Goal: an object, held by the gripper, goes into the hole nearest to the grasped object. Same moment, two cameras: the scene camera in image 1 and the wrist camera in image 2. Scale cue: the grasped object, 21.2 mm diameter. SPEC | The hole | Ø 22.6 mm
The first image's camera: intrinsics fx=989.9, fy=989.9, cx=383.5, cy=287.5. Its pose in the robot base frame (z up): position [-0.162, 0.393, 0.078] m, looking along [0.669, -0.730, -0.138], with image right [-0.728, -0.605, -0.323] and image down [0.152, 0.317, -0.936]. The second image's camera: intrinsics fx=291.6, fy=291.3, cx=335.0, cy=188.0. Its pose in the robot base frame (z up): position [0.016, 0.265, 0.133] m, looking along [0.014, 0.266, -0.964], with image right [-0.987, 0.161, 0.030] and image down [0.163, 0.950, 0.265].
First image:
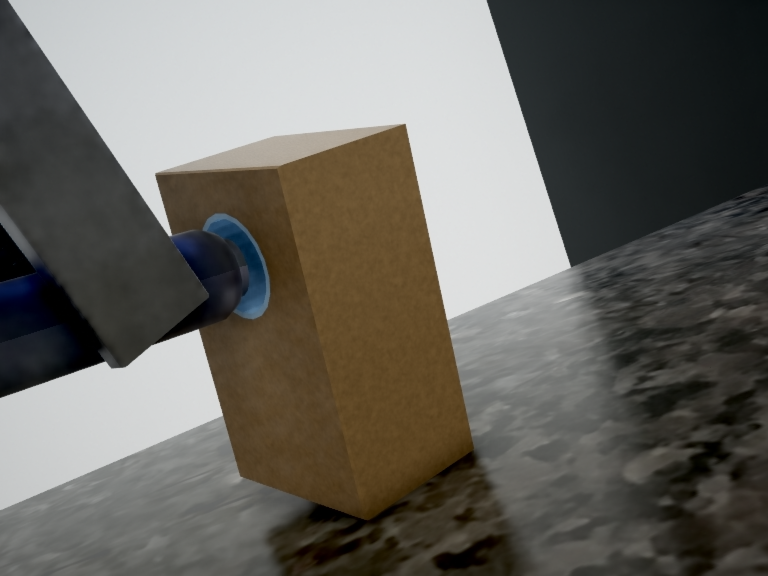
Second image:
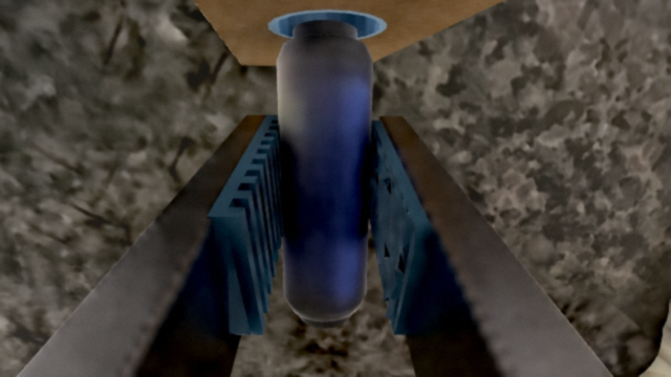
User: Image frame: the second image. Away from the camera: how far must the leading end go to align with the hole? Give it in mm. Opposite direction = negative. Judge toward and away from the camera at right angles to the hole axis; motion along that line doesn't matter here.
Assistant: -0.1
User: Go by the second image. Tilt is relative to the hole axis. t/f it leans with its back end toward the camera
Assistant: true
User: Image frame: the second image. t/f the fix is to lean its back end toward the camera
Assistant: false
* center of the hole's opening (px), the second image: (327, 28)
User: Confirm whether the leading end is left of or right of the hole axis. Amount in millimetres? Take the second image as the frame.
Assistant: left, 0.6 mm
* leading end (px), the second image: (325, 31)
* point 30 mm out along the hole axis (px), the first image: (119, 313)
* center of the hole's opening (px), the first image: (234, 266)
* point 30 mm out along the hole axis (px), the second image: (329, 164)
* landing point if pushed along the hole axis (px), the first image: (233, 267)
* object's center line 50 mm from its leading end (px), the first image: (18, 334)
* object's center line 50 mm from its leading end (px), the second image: (325, 247)
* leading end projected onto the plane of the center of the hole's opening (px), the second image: (325, 28)
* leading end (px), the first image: (231, 268)
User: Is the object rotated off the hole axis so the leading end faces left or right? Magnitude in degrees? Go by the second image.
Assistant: right, 1°
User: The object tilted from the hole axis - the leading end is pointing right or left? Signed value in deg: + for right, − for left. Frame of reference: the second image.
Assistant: +1
